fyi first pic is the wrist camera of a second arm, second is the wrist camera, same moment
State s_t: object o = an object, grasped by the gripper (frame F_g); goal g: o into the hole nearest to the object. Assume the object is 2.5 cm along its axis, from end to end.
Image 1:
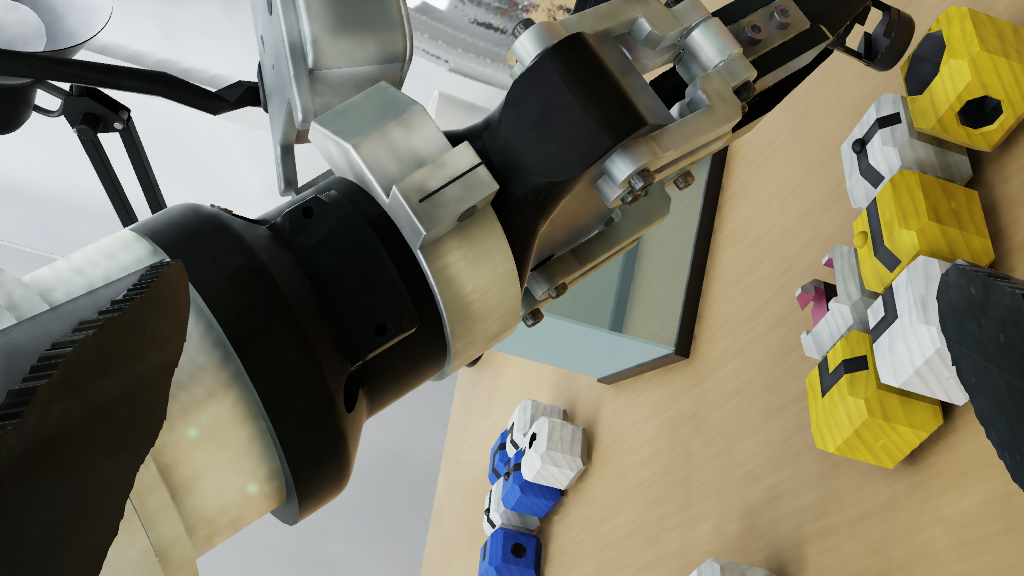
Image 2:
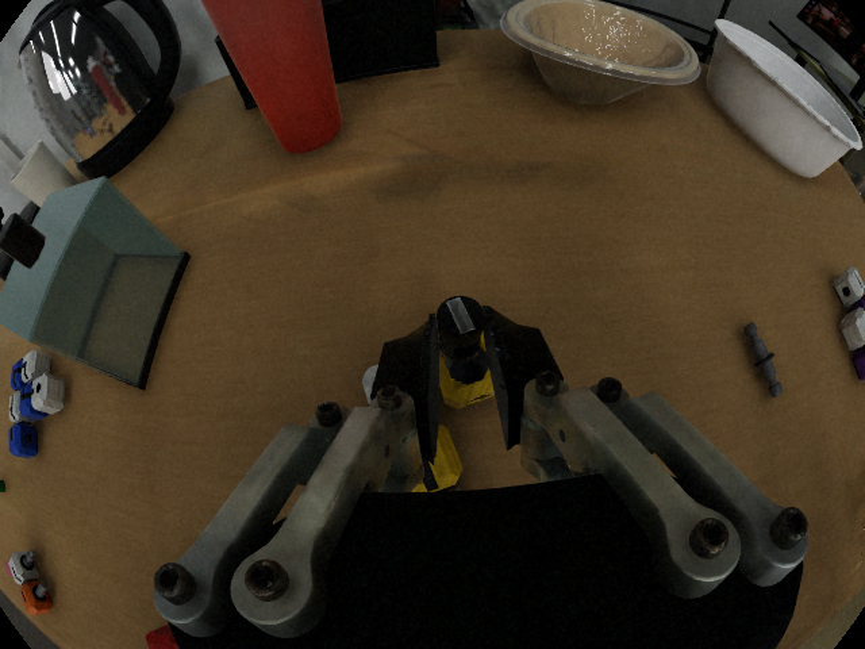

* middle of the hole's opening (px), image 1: (924, 63)
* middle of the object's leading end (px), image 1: (899, 46)
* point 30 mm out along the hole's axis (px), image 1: (824, 28)
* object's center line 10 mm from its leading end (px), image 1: (867, 30)
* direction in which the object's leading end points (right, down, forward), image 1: [0.91, 0.40, 0.13]
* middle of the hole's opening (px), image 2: (467, 362)
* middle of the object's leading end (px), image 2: (459, 346)
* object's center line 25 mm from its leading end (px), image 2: (460, 315)
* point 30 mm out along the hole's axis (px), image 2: (471, 340)
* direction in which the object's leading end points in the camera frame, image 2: [0.06, 0.50, 0.86]
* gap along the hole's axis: 0.0057 m
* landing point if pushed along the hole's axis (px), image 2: (459, 350)
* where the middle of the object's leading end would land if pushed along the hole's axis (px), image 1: (917, 52)

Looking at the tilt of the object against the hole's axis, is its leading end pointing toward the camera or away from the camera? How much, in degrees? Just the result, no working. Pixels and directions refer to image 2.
toward, 9 degrees

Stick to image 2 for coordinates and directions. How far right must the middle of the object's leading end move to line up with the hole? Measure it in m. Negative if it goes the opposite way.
+0.0041

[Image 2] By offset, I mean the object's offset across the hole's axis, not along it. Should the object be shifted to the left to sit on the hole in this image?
No

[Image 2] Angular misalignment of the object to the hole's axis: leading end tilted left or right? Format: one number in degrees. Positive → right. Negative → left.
+1

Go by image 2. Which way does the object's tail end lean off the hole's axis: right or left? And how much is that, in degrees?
left, 1 degree

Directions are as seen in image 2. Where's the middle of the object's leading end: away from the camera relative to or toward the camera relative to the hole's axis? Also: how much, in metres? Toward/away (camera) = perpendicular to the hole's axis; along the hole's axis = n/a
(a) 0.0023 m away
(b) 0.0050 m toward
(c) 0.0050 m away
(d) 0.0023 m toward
c

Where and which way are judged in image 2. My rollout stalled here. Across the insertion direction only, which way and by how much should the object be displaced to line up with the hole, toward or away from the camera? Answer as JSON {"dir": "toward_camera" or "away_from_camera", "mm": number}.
{"dir": "toward_camera", "mm": 5.0}

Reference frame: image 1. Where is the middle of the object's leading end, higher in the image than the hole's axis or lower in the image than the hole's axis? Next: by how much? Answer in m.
higher, 0.0021 m

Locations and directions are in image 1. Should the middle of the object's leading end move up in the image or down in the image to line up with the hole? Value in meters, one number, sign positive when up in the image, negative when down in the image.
-0.0021
